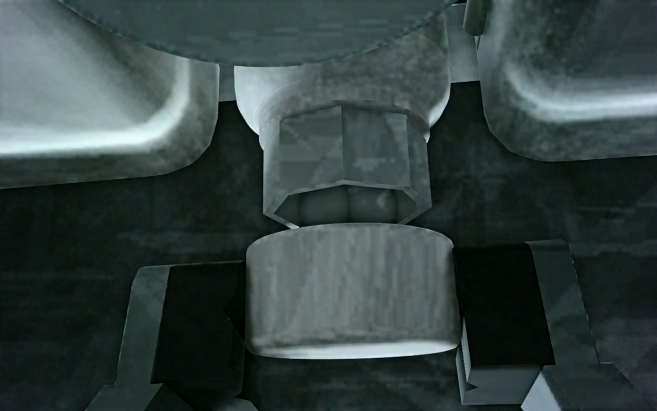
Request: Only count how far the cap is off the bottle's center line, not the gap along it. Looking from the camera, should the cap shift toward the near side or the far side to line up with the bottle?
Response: Near side
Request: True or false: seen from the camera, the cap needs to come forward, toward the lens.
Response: True
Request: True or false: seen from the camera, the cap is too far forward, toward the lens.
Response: False
